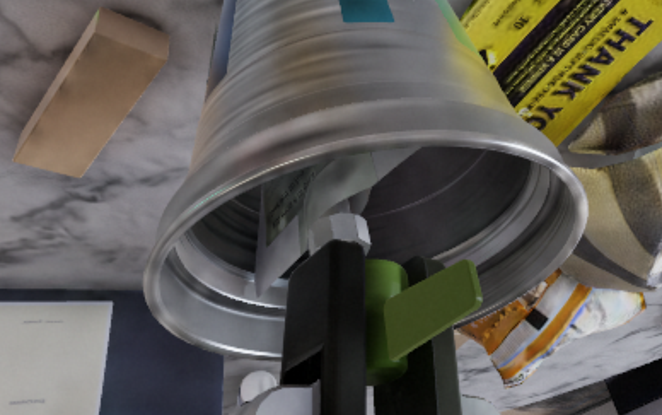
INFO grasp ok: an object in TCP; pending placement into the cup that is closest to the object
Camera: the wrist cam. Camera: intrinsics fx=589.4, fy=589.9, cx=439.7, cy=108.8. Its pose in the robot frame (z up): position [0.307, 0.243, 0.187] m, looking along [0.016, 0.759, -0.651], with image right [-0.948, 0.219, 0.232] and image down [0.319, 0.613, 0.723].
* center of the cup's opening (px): (384, 272)
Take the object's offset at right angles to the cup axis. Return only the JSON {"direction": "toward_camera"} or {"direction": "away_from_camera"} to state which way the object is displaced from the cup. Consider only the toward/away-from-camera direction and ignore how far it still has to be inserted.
{"direction": "toward_camera"}
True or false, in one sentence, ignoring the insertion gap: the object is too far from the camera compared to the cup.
False, it is not too far from the camera.
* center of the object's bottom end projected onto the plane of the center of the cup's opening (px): (363, 263)
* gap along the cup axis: 0.2 cm
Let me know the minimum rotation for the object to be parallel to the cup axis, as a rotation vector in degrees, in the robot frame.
[1, -4, 0]
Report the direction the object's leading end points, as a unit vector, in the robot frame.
[-0.07, -0.02, -1.00]
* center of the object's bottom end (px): (364, 272)
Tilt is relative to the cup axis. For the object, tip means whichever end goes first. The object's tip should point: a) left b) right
a
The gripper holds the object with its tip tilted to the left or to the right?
The tip is tilted to the right.
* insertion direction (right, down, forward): [-0.23, -0.72, 0.65]
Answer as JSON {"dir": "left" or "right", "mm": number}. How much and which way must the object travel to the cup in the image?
{"dir": "right", "mm": 4}
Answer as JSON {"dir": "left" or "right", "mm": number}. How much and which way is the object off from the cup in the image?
{"dir": "left", "mm": 4}
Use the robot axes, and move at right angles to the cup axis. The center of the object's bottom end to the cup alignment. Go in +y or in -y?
+y
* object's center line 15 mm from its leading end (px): (371, 341)
